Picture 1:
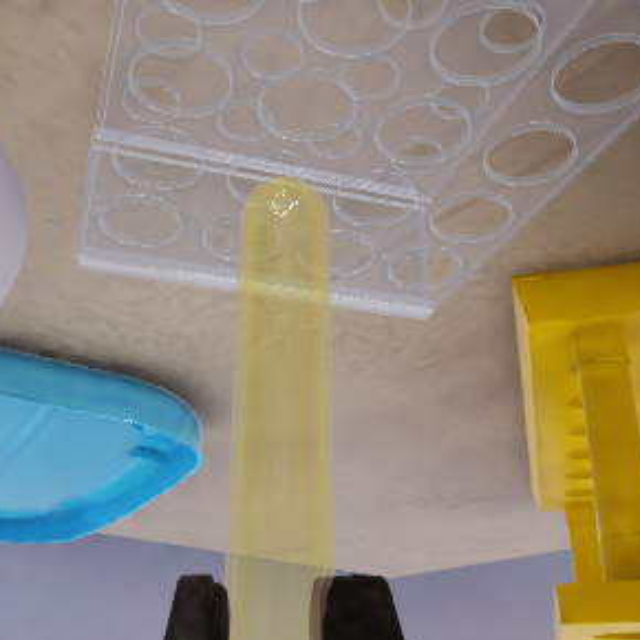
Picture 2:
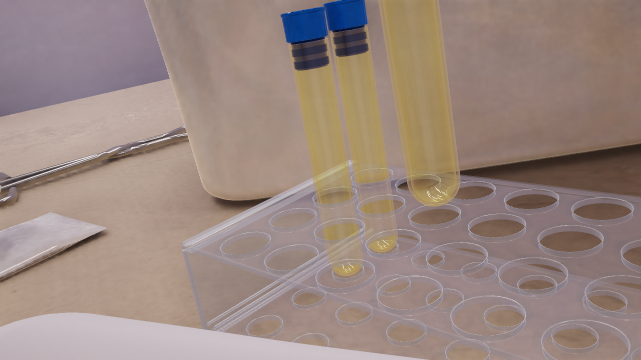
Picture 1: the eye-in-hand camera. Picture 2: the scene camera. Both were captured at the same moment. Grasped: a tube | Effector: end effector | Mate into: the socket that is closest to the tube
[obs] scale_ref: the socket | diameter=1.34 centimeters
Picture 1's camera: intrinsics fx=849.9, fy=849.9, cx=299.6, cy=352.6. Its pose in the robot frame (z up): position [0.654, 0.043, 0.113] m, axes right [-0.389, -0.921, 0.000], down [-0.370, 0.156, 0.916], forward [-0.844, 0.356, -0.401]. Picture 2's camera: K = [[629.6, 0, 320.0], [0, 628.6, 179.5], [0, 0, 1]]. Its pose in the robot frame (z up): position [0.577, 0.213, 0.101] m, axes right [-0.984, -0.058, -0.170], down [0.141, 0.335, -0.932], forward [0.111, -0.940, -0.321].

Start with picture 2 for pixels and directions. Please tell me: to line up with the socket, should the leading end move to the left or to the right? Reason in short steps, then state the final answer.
Leading end at (437, 204), socket at (456, 255)
Gap along the axis ≈ 14.1 mm
Pushed straight in, it lands at (443, 261)
Its miss has a component of 13.1 px to the left
Scale that way ≈ 4.44 px/mm
Offset = 13.1 / 4.44 = 3.0 mm
So: Right
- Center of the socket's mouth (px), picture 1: (307, 110)
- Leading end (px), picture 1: (285, 184)
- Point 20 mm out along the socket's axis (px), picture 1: (307, 231)
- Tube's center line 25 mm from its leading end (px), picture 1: (283, 355)
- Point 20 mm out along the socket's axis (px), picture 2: (447, 174)
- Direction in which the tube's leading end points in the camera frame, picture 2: [0.19, 0.93, 0.32]
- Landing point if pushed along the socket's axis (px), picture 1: (286, 100)
